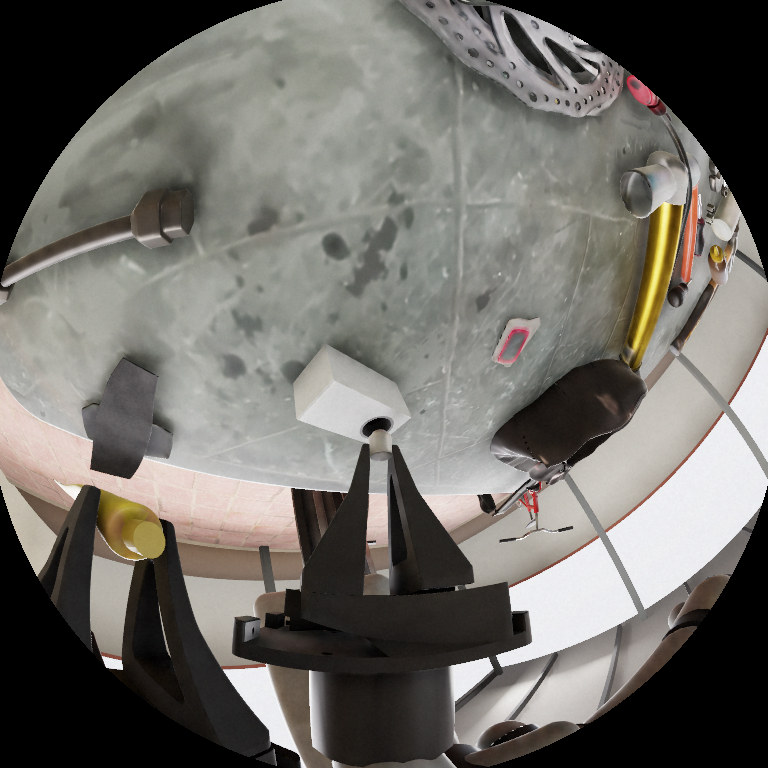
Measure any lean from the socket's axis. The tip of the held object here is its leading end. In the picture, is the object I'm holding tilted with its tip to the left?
No
